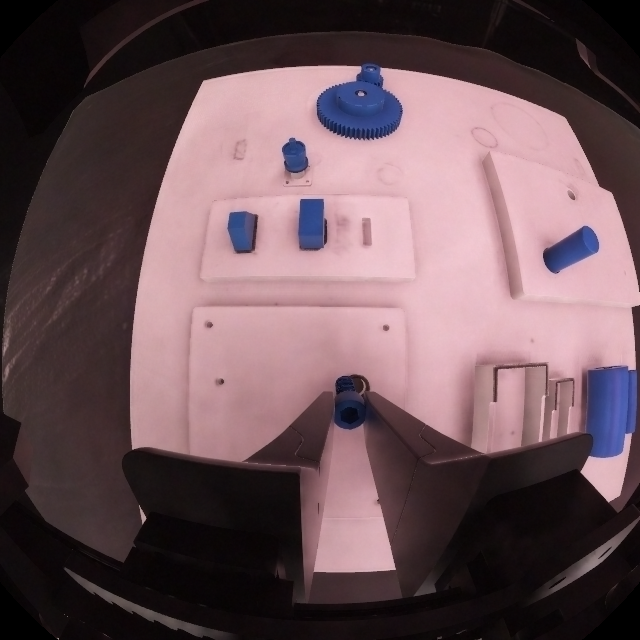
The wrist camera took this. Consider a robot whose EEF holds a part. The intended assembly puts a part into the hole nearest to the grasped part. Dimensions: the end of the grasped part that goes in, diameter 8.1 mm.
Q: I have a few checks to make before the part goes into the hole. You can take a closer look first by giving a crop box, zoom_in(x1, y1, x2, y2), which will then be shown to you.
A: zoom_in(290, 320, 390, 420)
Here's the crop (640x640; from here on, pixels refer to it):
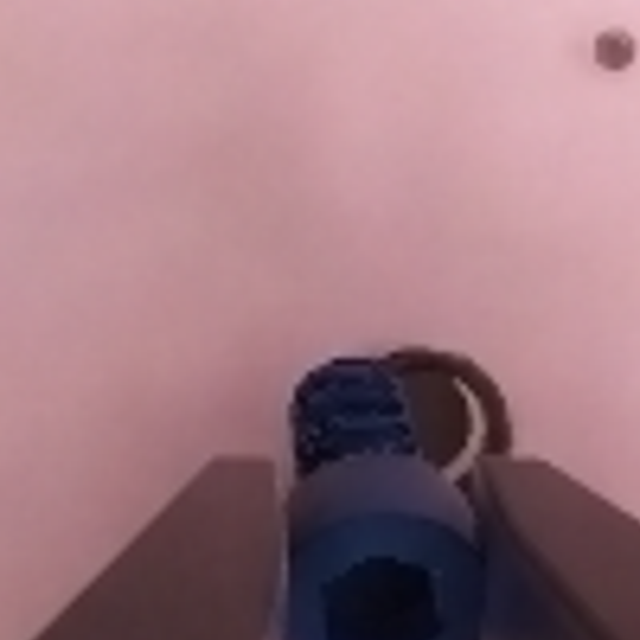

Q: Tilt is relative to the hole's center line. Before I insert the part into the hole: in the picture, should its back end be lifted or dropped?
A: Lifted

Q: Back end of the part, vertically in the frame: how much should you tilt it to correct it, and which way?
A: 21°, up

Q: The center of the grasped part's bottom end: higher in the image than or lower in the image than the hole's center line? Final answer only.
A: Higher

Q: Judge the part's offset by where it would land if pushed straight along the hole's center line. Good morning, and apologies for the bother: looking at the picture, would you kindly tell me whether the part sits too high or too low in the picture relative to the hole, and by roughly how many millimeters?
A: Too high, by 2 mm

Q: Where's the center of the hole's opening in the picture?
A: (425, 430)

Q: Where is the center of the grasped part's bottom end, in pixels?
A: (347, 406)

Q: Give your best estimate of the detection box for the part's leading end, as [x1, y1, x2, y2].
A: [288, 353, 406, 459]

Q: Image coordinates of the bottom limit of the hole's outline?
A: (425, 489)

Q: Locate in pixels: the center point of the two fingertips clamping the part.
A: (348, 538)

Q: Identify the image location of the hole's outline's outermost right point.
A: (485, 429)

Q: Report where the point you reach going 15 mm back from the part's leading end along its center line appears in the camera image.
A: (364, 505)

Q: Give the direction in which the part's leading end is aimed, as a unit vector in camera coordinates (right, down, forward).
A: [0.01, -0.20, 0.98]

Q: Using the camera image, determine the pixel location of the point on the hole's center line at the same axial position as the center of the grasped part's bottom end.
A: (436, 440)

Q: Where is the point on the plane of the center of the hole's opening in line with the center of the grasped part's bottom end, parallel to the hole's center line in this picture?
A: (342, 399)
